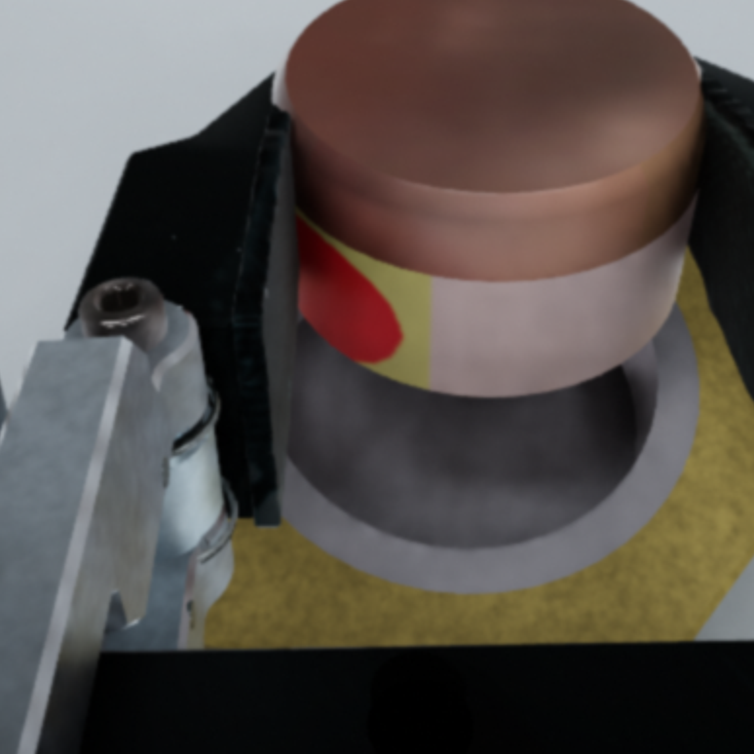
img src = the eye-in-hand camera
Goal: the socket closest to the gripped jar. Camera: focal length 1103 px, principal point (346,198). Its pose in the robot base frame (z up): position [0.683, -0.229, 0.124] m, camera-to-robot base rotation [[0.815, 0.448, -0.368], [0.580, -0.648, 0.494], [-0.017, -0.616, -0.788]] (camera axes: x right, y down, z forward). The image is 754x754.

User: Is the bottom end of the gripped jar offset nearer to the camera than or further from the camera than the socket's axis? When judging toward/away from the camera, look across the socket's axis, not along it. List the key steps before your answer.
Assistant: Leading end at (477,257), socket at (456,354)
Gap along the axis ≈ 7.5 mm
Pushed straight in, it lands at (472,292)
Its miss has a component of 63.8 px further from the camera
Scale that way ≈ 7.03 px/mm
Offset = 63.8 / 7.03 = 9.1 mm
Answer: further
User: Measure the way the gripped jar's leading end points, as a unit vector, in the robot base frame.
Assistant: [0.14, -0.17, -0.97]
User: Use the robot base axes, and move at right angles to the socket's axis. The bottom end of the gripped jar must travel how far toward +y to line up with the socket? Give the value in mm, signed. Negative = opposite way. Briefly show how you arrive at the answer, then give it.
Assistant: Move to the right ≈ -1.0 mm, along [0.90, 0.43, 0.00]
Move further from the camera ≈ -9.1 mm, along [-0.43, 0.90, 0.00]
y: -1.0 × 0.43 + -9.1 × 0.9 = -8.6 mm
Answer: -8.6
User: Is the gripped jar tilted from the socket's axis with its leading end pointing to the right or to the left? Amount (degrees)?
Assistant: right, 3°
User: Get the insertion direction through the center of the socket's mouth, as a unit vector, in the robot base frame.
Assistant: [0.00, 0.00, -1.00]
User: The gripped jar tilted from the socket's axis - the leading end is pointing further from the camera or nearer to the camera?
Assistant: nearer
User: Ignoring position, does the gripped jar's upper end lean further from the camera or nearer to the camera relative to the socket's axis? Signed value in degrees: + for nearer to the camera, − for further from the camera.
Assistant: -12
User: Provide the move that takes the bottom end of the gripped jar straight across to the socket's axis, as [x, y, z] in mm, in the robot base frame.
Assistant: [3.0, -8.6, 0.0]
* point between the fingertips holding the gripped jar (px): (470,81)
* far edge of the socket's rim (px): (476,200)
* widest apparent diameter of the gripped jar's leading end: 384 px
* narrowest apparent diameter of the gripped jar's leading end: 257 px
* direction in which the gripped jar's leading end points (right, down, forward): [0.03, 0.78, 0.63]
